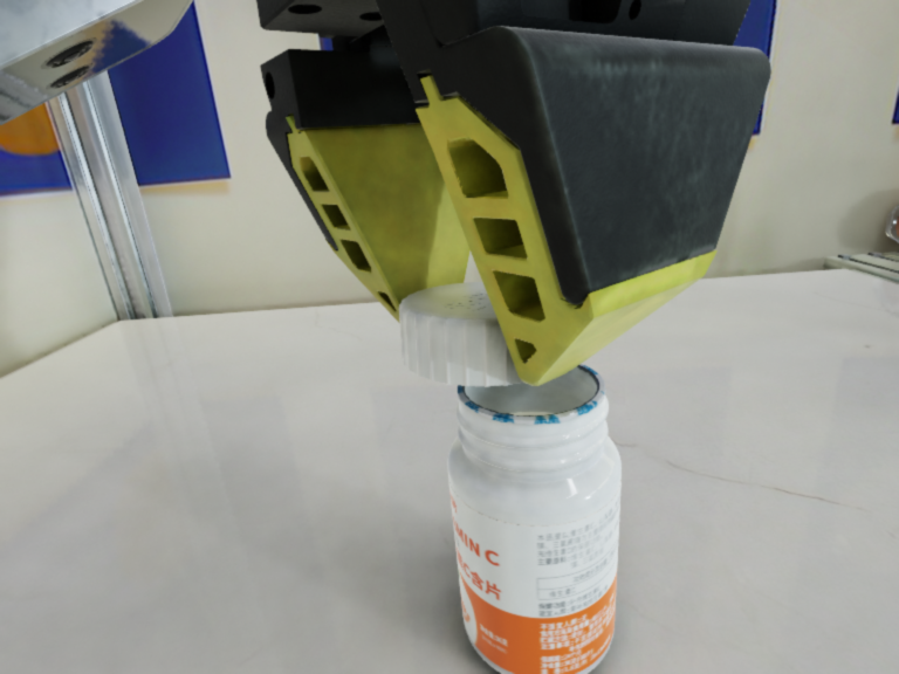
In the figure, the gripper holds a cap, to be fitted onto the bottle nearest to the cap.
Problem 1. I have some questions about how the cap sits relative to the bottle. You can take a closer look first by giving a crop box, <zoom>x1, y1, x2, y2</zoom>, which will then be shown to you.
<zoom>300, 150, 680, 530</zoom>
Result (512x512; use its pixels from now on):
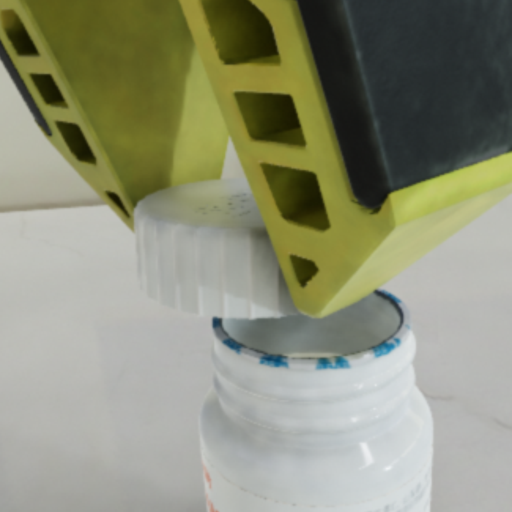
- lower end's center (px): (247, 276)
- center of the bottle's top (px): (309, 313)
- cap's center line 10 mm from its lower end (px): (246, 226)
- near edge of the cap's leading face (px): (244, 320)
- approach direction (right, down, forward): [0.08, 0.94, 0.34]
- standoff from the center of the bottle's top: 4.2 mm
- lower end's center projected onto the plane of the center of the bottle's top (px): (248, 295)
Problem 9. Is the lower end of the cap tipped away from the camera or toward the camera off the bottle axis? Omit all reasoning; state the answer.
toward
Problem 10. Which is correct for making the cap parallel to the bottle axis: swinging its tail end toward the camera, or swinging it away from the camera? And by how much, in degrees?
3° toward
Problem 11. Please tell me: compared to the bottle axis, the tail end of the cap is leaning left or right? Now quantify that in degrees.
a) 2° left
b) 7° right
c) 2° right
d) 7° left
c
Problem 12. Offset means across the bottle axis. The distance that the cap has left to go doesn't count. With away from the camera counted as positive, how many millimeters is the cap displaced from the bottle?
8.8 mm
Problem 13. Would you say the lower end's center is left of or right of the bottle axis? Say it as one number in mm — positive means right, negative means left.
-11.1
